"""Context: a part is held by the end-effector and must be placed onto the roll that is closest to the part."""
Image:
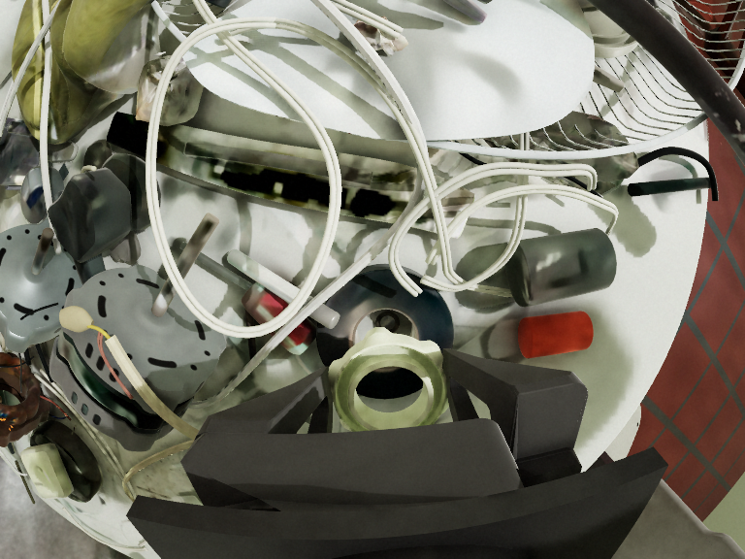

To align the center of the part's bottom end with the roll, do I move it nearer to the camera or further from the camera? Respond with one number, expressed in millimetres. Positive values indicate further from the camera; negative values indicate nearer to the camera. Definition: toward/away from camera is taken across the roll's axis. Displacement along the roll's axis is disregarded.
-5.3

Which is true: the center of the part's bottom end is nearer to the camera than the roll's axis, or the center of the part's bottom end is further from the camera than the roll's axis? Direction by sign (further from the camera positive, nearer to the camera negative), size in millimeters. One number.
5.3

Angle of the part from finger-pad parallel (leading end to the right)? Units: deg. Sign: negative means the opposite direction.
0

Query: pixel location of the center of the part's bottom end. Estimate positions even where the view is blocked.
[389, 383]

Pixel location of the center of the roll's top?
[385, 339]

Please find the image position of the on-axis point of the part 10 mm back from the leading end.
[390, 394]

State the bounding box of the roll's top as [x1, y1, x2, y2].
[316, 270, 454, 399]

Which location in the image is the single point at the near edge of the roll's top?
[379, 269]

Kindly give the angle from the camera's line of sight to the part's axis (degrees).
28 degrees

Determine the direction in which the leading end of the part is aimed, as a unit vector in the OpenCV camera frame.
[0.00, -0.20, 0.98]

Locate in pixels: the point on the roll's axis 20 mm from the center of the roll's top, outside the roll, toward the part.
[387, 353]

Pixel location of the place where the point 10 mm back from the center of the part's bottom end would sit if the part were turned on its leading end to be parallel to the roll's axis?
[390, 394]

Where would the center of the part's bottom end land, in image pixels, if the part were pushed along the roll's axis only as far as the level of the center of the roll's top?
[386, 348]
